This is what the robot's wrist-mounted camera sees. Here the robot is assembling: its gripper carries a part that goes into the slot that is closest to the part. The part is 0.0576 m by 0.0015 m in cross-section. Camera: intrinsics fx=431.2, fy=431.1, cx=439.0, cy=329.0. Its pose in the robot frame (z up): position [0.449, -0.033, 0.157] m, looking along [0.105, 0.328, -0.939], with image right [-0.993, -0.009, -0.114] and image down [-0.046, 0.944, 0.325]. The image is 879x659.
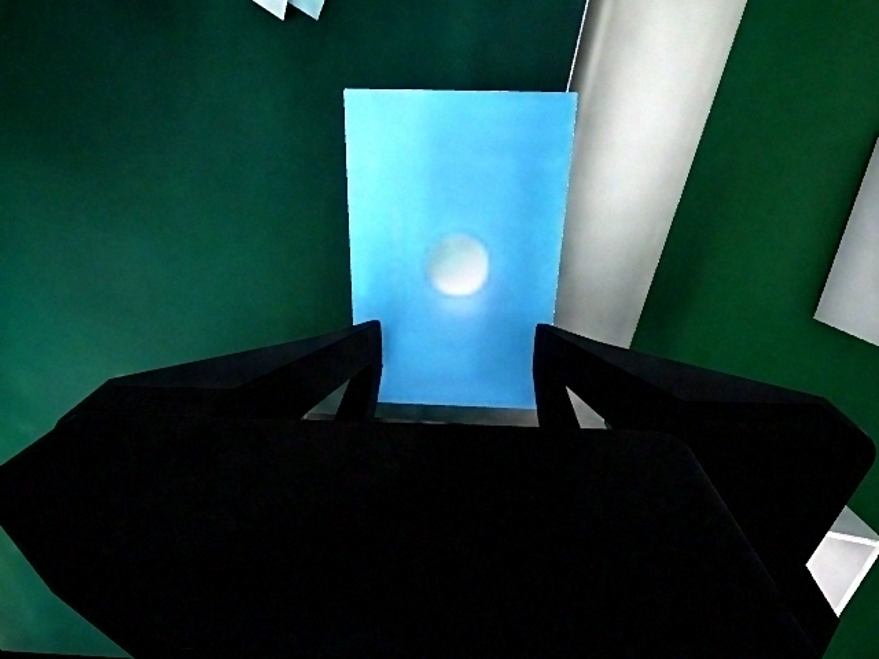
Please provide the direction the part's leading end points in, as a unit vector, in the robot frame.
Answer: [0.01, 1.00, 0.03]

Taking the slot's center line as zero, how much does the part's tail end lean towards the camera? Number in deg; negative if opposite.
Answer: -1.4

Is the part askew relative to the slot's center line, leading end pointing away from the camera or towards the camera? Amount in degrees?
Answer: Towards, 1.4°

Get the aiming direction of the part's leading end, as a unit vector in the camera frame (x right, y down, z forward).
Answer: [-0.02, 0.95, 0.31]

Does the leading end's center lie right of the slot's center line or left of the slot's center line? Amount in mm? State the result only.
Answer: Right, 18 mm

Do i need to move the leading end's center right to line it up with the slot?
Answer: No

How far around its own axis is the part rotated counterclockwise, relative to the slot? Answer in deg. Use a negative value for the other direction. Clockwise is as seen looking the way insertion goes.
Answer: 4.0

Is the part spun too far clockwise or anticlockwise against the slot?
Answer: anticlockwise

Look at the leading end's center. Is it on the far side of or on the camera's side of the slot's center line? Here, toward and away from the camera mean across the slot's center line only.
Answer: Camera's side

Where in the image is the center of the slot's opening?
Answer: (393,421)

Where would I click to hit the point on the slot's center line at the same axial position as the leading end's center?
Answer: (392,397)

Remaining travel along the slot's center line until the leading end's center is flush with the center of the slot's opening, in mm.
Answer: 9 mm

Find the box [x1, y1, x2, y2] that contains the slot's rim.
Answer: [302, 412, 486, 431]

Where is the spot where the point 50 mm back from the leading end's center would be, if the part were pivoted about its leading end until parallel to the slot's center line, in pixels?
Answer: (452,240)

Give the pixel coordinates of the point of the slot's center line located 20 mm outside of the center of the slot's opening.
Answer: (391,364)

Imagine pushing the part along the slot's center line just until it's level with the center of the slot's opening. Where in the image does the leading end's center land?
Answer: (448,429)

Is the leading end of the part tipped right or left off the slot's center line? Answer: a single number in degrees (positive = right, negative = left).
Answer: -0.9

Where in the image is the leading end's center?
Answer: (449,404)

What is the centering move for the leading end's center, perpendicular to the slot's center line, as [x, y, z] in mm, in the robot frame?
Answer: [18.2, 0.0, -2.2]
